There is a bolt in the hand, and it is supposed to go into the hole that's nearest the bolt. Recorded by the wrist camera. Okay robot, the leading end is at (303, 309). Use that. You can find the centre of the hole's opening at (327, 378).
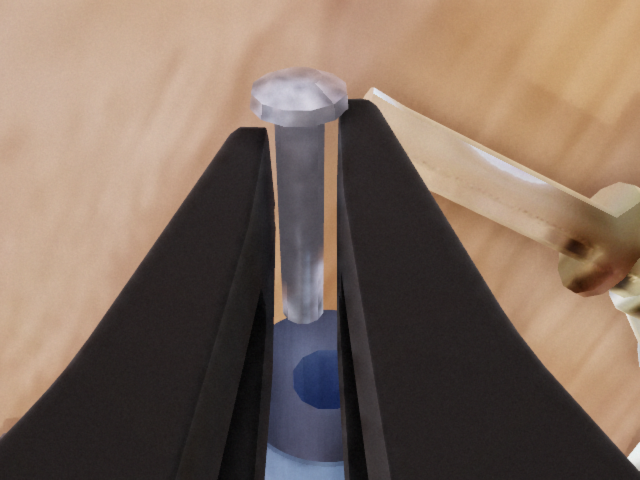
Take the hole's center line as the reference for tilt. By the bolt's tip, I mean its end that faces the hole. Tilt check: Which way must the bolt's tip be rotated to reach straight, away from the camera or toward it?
The tip must be rotated 4.8° away from the camera.

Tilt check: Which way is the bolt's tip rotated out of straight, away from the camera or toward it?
The tip is rotated 4.8° toward the camera.

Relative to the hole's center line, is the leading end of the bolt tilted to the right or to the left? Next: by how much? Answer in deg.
left, 0.5°

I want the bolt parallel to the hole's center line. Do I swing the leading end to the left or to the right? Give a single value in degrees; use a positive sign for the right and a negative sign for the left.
0.5
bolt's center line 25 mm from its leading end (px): (299, 104)
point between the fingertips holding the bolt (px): (304, 159)
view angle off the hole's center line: 34.8°
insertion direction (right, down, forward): [0.00, 0.73, 0.69]
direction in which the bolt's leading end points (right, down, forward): [0.00, 0.78, 0.62]
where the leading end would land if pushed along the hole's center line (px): (305, 377)
